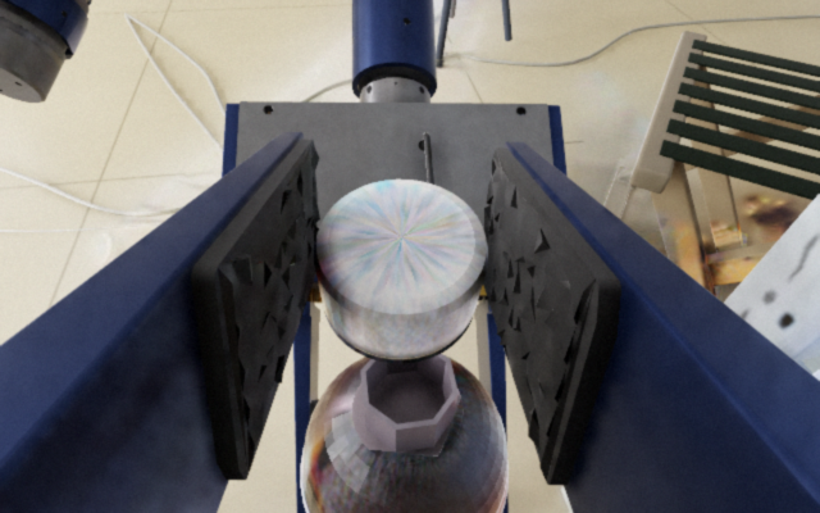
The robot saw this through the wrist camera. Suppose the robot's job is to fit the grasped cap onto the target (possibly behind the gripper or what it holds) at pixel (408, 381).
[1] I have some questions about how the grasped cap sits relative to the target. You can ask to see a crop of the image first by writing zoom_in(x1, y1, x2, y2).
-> zoom_in(280, 190, 590, 500)
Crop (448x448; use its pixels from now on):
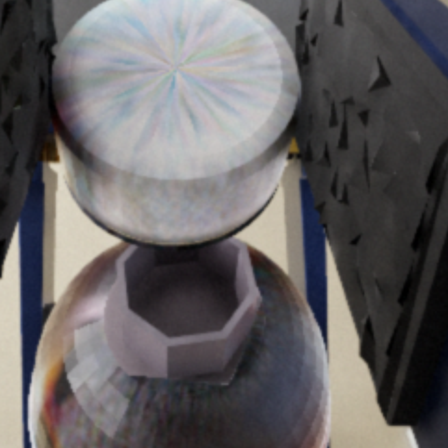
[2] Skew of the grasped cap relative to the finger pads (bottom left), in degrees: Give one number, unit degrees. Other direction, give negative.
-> -1
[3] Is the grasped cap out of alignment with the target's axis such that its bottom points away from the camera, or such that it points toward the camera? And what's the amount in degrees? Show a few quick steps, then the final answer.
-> Bottom at (173, 147)
10 mm back along its center line: (173, 107)
If it were straight, that would be at (174, 100)
The difference has a component of 6.1 px toward the camera
At about 5.6 px/mm, that's 6.1 / 5.6 = 1.1 mm
Its tail end leans asin(1.1 / 10) = 6° that way, so its bottom points away from the camera
=> away, 6 degrees
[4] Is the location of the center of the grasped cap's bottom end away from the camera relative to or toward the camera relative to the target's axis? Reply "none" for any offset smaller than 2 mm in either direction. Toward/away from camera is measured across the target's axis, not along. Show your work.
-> Bottom at (173, 147), target at (185, 276)
Gap along the axis ≈ 37.1 mm
Pushed straight on, it lands at (170, 272)
Its miss has a component of 4.1 px away from the camera
Scale that way ≈ 4.97 px/mm
Offset = 4.1 / 4.97 = 0.8 mm
=> none
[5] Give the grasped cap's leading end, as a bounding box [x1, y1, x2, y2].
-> [61, 61, 283, 250]
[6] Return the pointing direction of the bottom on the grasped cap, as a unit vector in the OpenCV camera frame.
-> [-0.03, 0.59, 0.81]
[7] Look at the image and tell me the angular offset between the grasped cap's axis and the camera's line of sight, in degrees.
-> 32 degrees
